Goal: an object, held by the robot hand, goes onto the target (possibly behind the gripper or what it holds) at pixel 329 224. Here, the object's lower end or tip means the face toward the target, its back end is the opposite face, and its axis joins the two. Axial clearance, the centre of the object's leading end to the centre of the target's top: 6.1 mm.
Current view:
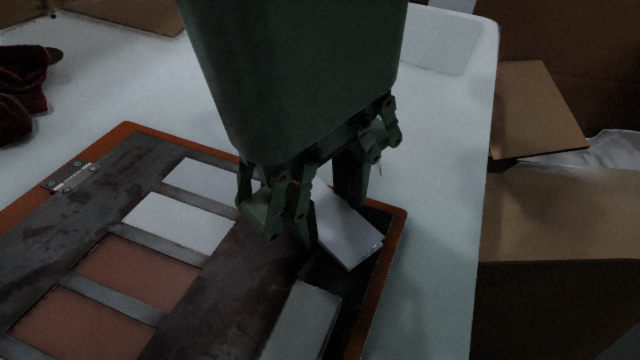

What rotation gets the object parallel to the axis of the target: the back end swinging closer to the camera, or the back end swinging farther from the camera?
Farther

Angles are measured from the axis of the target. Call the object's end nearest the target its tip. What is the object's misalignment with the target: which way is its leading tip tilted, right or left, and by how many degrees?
Right, 6 degrees

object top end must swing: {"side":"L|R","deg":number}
{"side":"R","deg":6}

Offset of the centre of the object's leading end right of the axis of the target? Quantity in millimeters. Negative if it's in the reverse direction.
-0.2

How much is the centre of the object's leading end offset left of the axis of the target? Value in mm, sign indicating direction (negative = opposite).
0.2
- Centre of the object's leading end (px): (330, 219)
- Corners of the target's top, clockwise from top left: (279, 205), (314, 185), (384, 243), (348, 270)
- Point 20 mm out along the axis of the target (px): (332, 205)
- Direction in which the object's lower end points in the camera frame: [0.07, 0.59, 0.81]
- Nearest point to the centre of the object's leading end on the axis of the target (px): (330, 218)
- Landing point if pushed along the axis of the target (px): (329, 224)
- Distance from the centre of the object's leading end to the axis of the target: 0.7 mm
